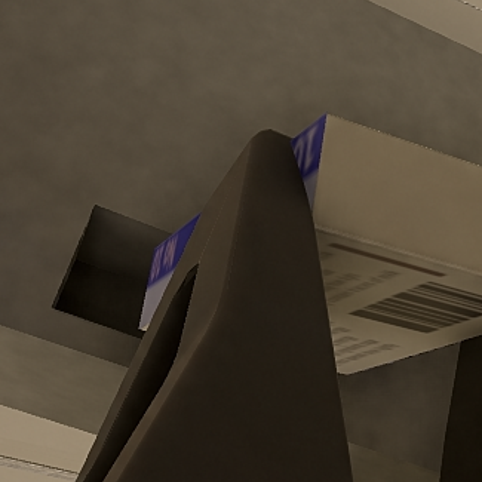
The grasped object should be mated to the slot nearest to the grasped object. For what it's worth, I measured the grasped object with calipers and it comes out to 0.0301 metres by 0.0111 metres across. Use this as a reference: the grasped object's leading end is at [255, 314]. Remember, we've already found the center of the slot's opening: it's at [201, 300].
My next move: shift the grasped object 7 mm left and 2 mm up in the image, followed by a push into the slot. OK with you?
No. Swing the grasped object's back end 6 degrees left and 10 degrees up in the image, pivoting on its leading end. Roll it 10 degrees clockwise, as seen from its back end. Then make that move, and guide it straight in.
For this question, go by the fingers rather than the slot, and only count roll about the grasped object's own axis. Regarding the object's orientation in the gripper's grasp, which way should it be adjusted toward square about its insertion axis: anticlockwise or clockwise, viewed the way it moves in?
Clockwise
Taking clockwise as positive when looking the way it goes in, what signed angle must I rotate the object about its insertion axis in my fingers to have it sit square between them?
4°
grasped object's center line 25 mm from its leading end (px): [334, 276]
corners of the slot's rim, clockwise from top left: [94, 204], [332, 294], [306, 396], [50, 307]
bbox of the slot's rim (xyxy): [50, 204, 332, 396]
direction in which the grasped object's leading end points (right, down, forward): [-0.52, 0.23, 0.82]
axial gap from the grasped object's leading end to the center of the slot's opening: 3 mm
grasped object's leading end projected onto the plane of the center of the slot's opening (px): [248, 323]
